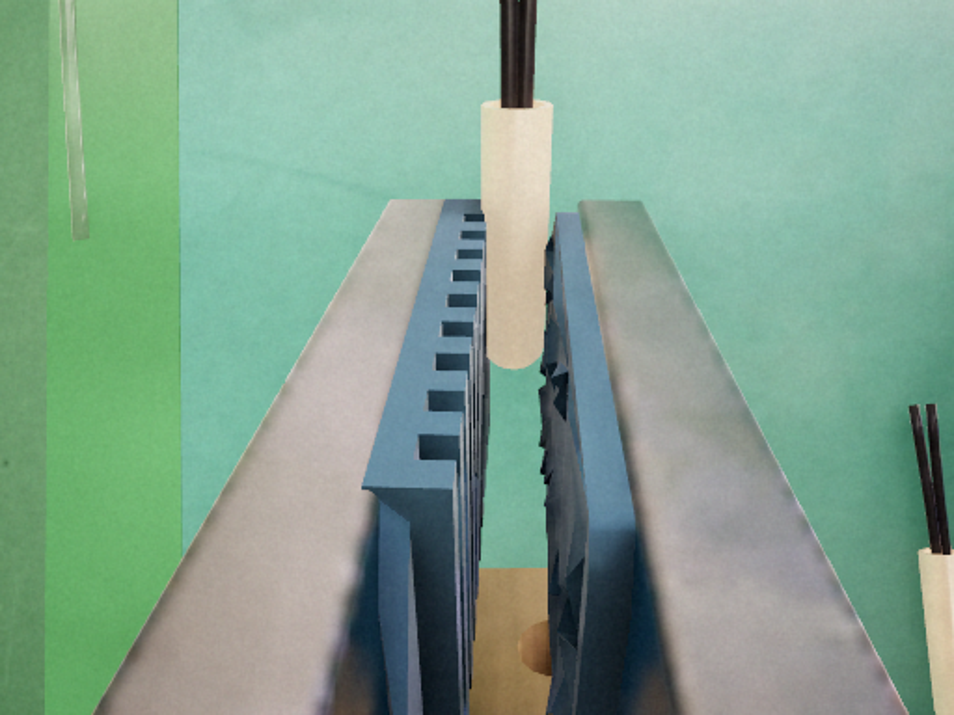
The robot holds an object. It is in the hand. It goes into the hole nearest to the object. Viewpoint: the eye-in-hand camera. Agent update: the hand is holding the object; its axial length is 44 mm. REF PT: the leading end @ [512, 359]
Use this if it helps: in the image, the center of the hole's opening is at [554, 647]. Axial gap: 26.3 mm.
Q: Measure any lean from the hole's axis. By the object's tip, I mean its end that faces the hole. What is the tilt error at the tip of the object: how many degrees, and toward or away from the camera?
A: 3.8° away from the camera

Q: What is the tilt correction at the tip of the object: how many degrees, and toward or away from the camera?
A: 3.8° toward the camera

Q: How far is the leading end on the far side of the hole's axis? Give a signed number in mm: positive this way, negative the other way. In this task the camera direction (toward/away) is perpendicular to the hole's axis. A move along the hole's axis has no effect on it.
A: 9.1

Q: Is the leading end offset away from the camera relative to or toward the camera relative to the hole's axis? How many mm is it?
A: 9.1 mm away

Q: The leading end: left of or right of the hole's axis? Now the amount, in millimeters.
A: 3.0 mm left

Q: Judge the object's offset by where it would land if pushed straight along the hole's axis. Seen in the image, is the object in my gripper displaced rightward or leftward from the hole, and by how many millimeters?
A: Leftward, 3.0 mm
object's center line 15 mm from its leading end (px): [515, 203]
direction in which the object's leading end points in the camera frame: [0.01, 0.90, 0.44]
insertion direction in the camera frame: [0.06, 0.92, 0.38]
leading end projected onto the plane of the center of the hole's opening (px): [522, 585]
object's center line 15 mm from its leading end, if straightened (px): [505, 200]
